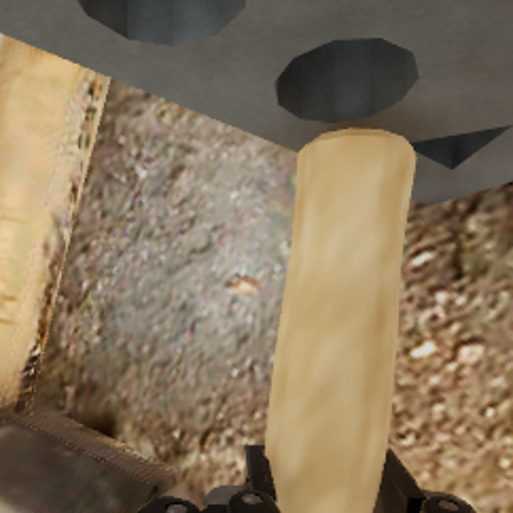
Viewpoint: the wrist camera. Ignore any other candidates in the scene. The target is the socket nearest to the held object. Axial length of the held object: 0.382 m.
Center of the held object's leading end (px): (356, 148)
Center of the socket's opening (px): (344, 86)
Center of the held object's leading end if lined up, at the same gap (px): (343, 118)
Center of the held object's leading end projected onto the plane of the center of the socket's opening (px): (357, 119)

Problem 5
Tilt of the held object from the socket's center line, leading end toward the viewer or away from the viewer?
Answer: Toward

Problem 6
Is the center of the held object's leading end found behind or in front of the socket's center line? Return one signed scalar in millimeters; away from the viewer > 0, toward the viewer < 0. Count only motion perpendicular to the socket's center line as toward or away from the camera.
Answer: 17

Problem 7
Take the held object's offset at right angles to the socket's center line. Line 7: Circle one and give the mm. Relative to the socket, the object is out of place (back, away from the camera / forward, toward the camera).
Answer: Back, away from the camera, 17 mm

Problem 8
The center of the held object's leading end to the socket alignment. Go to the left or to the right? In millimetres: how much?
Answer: 4 mm left

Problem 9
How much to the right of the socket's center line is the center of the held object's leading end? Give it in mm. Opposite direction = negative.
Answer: 4

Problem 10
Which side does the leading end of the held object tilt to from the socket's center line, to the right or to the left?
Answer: Right

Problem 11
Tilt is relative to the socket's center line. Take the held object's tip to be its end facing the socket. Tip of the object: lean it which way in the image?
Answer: Left
